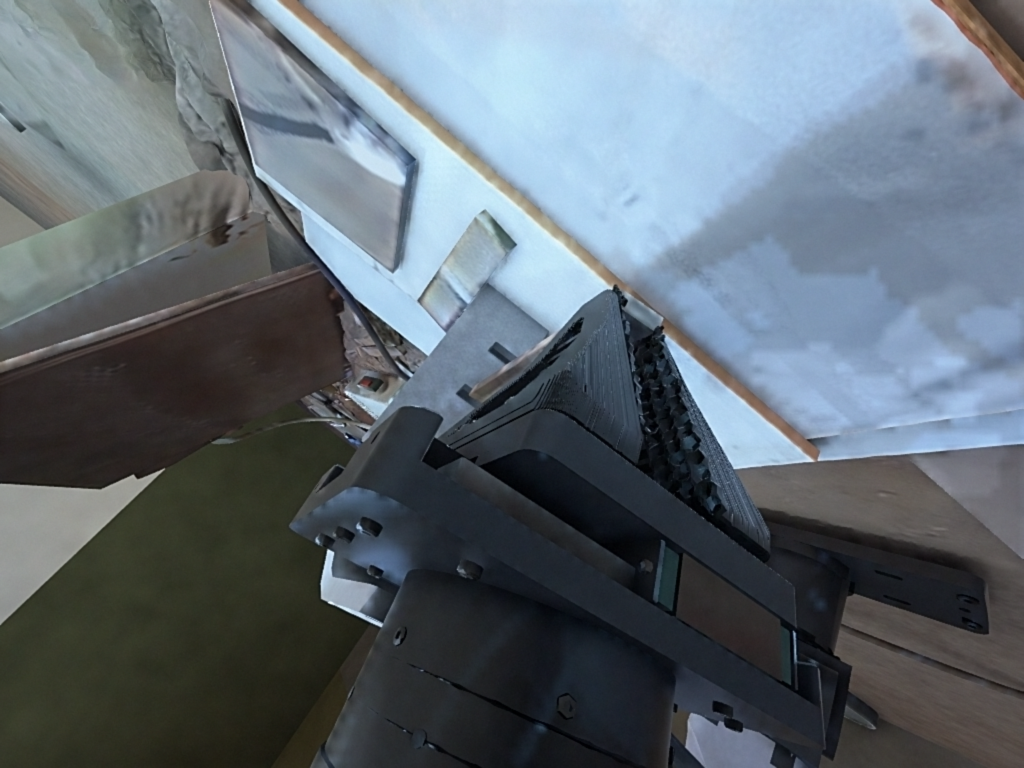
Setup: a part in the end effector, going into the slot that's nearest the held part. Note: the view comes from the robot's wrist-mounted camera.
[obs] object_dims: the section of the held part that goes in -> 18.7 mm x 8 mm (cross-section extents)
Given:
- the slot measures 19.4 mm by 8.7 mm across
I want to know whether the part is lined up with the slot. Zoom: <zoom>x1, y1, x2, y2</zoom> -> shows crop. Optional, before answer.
<zoom>420, 350, 520, 450</zoom>
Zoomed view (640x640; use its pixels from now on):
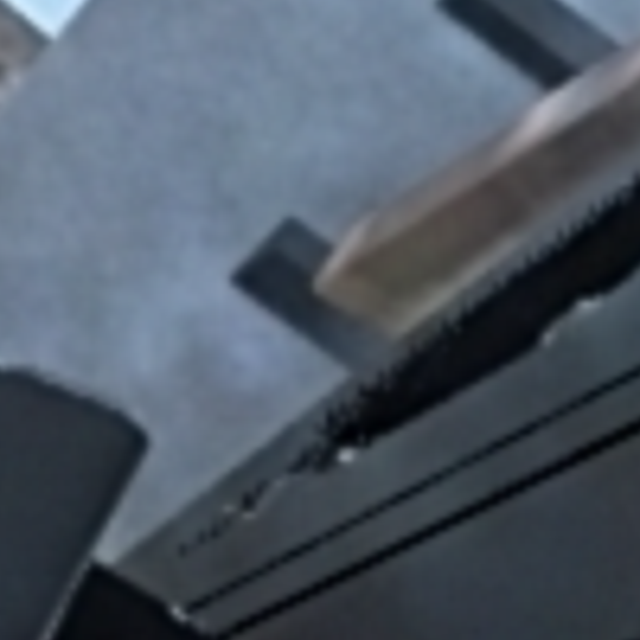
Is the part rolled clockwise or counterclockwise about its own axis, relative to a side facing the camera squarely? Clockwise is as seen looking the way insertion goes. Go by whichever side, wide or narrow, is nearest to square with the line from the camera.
counterclockwise
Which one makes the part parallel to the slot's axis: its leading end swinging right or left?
right
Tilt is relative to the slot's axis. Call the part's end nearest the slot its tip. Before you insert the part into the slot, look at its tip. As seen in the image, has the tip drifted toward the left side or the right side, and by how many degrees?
The left side, 12 degrees
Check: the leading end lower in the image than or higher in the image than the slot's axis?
lower
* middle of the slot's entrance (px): (340,307)
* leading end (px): (420,313)
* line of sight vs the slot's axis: 19 degrees
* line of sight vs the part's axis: 33 degrees
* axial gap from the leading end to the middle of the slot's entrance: 22.8 mm
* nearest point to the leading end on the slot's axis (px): (409,245)
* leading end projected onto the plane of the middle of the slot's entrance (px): (349,369)
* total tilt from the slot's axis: 13 degrees
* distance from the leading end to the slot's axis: 5.8 mm
